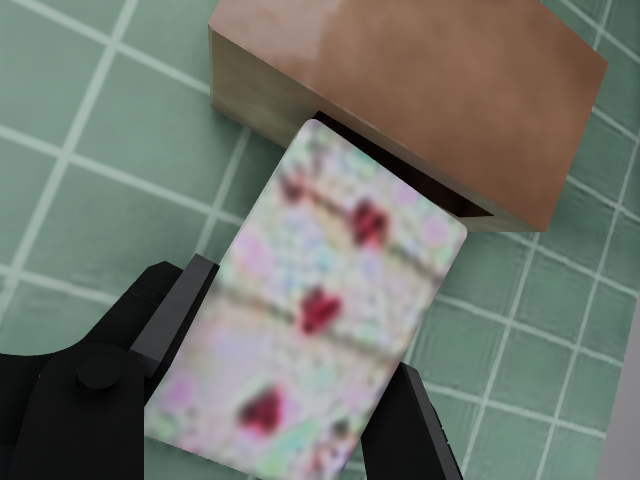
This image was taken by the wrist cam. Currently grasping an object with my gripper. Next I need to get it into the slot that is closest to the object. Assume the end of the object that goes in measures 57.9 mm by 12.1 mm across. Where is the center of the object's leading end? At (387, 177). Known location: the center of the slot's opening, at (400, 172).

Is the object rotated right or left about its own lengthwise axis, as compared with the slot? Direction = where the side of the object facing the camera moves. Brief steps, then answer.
Across its leading end, its midline runs from (306, 121) to (457, 225)
Matched to the slot, that would run from (307, 120) to (455, 225)
So it's rolled about 2° left
Answer: Left

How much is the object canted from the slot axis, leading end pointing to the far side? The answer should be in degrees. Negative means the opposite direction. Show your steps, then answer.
If it were straight, the object would be seen about 71° from end-on
It's seen about 71° from end-on
Its rear end leans 71 - 71 = 0°
Answer: 0

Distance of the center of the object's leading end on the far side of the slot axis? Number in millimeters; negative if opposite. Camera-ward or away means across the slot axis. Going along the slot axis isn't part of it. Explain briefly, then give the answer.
Leading end at (387, 177), slot at (400, 172)
Gap along the axis ≈ 3.5 mm
Pushed straight in, it lands at (391, 166)
Its miss has a component of 2.1 px to the near side
Scale that way ≈ 1.25 px/mm
Offset = 2.1 / 1.25 = 1.7 mm
Answer: -1.7

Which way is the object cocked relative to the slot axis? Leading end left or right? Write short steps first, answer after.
Leading end at (387, 177)
50 mm back along its center line: (302, 327)
If it were straight, that would be at (318, 336)
The difference has a component of 18.4 px left
At about 3.55 px/mm, that's 18.4 / 3.55 = 5.2 mm
Its rear end leans asin(5.2 / 50) = 6° that way, so its leading end points right
Answer: Right

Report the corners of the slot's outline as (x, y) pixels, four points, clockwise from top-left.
(319, 110), (495, 215), (459, 217), (303, 127)

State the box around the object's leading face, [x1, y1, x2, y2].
[301, 114, 470, 226]

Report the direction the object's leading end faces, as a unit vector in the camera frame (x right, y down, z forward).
[0.50, -0.87, 0.08]

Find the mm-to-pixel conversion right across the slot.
3.4

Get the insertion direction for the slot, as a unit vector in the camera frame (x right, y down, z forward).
[0.40, -0.91, 0.10]

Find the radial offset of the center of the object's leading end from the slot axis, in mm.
3.5 mm
